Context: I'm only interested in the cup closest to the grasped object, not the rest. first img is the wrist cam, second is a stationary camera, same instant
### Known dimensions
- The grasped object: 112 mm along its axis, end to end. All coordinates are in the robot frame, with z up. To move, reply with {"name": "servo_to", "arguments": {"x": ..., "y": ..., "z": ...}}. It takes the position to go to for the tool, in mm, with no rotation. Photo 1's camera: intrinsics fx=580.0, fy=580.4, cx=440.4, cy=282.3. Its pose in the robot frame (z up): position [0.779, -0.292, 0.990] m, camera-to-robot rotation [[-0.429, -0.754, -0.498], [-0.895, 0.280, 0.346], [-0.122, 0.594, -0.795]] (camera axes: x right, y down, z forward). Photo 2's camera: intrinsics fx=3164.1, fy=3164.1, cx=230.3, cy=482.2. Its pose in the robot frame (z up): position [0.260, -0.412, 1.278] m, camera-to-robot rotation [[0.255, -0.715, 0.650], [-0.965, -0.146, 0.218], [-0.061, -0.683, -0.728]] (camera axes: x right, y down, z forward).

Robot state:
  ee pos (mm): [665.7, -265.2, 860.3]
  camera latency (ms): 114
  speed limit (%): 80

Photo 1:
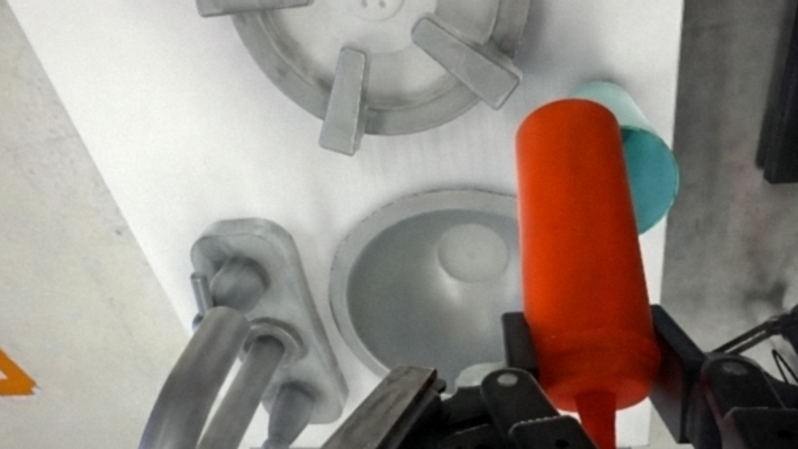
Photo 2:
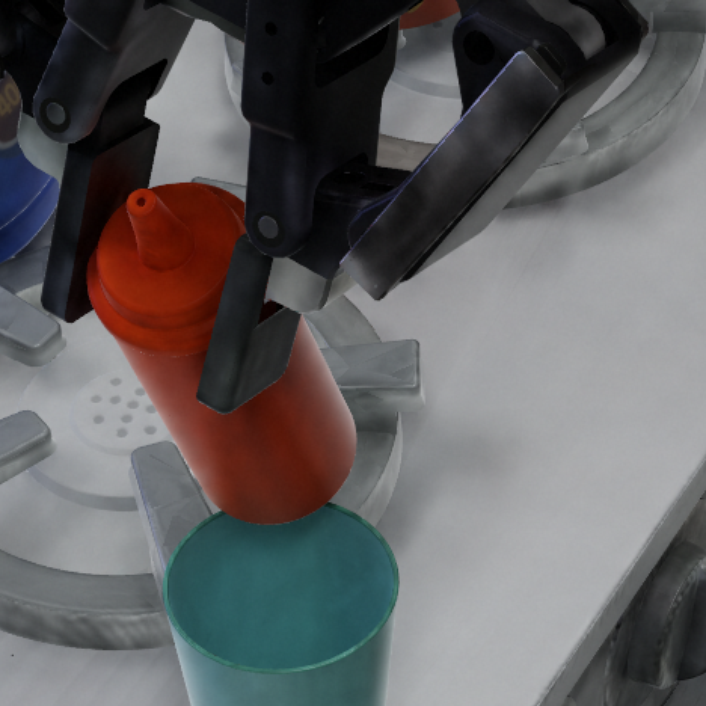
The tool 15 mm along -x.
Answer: {"name": "servo_to", "arguments": {"x": 650.7, "y": -265.2, "z": 860.3}}
